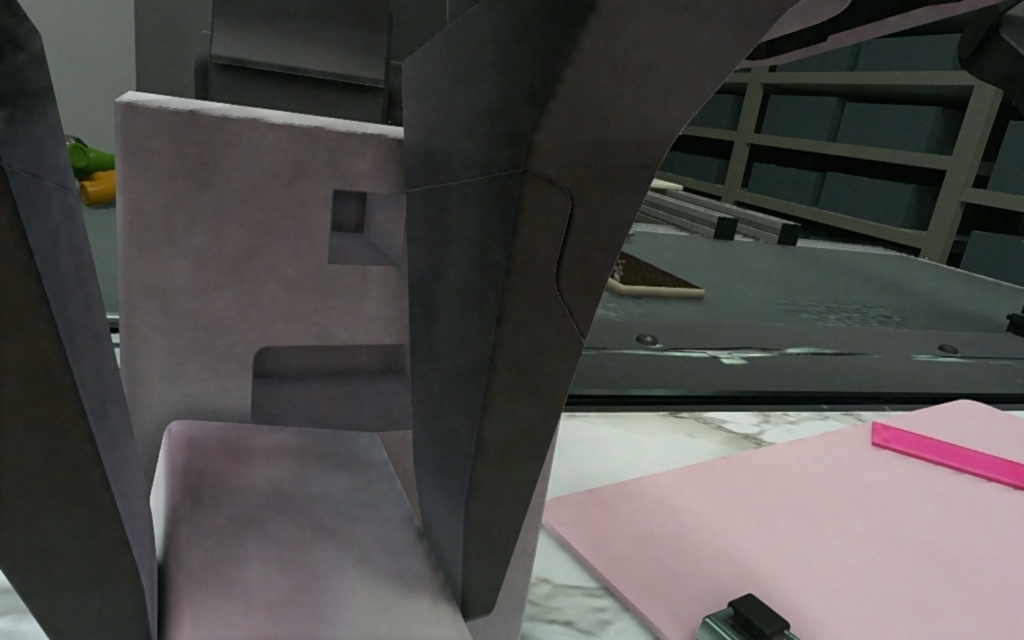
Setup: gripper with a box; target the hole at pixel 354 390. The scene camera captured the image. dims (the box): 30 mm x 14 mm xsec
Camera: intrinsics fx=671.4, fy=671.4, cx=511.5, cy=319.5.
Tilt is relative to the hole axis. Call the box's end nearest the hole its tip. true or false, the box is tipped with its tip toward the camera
true

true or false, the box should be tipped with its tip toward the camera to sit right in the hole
false

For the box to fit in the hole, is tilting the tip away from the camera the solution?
Yes

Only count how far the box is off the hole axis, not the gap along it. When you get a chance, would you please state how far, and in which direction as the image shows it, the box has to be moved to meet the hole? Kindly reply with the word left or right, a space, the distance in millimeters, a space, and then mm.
right 15.5 mm

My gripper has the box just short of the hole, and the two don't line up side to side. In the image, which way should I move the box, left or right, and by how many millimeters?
Right, 15.5 mm

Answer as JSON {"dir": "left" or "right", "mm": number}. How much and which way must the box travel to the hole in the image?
{"dir": "right", "mm": 15.5}

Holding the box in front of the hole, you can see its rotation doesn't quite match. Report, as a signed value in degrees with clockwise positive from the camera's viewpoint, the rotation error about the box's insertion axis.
+9.6 degrees

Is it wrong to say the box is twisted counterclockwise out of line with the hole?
Yes

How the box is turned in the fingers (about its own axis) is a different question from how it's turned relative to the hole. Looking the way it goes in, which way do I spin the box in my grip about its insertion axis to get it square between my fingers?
Counterclockwise
